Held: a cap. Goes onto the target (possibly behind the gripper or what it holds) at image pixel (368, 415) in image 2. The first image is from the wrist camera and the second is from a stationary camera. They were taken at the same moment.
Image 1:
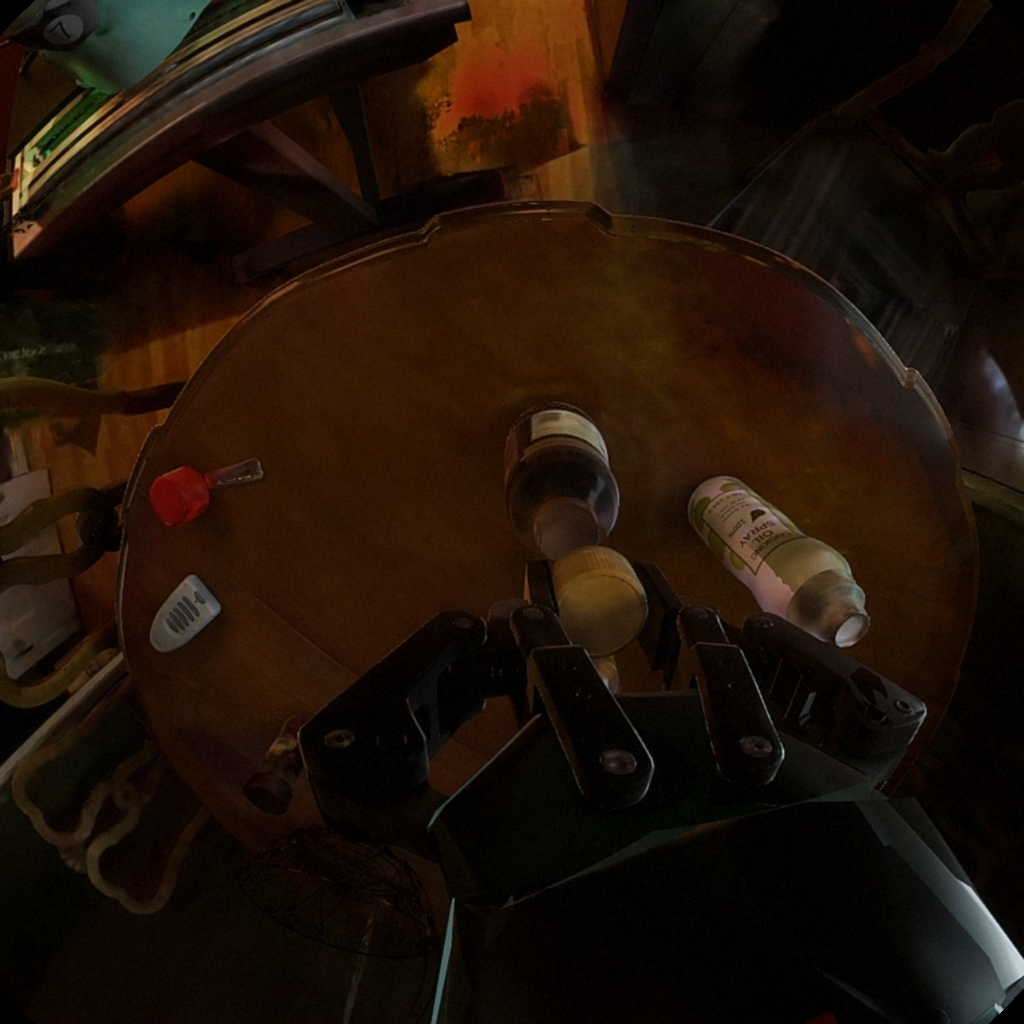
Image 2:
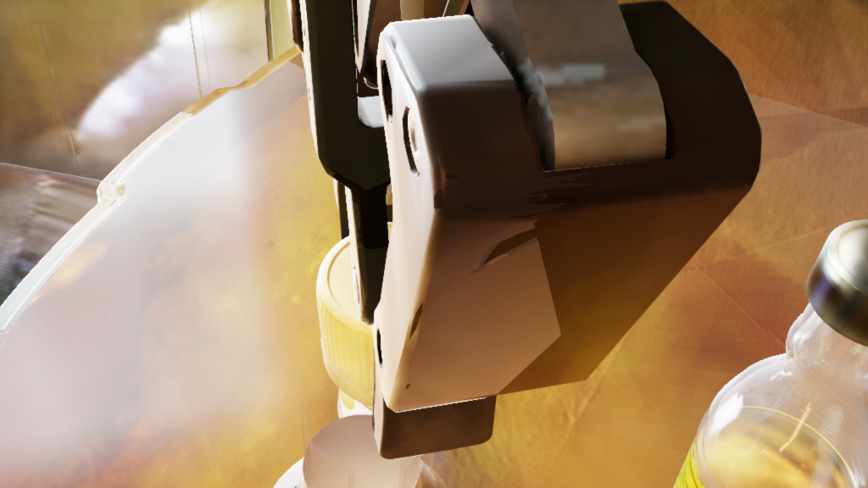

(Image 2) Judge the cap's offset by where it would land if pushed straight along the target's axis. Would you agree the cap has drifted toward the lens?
No
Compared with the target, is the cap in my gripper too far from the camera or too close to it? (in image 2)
It's too far from the camera.
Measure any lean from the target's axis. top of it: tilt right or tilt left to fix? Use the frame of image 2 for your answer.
right
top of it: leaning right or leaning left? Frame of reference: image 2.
left
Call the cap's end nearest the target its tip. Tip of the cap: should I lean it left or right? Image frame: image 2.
Left.
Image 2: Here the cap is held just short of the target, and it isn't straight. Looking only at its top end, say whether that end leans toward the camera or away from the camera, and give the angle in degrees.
Away from the camera, 1.7°
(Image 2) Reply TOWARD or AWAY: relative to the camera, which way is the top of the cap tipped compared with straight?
AWAY
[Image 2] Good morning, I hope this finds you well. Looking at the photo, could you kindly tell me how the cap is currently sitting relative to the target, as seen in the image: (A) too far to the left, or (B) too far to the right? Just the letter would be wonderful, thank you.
B
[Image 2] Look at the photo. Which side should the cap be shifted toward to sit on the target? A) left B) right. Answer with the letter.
A
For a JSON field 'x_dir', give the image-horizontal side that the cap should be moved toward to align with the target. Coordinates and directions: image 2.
left
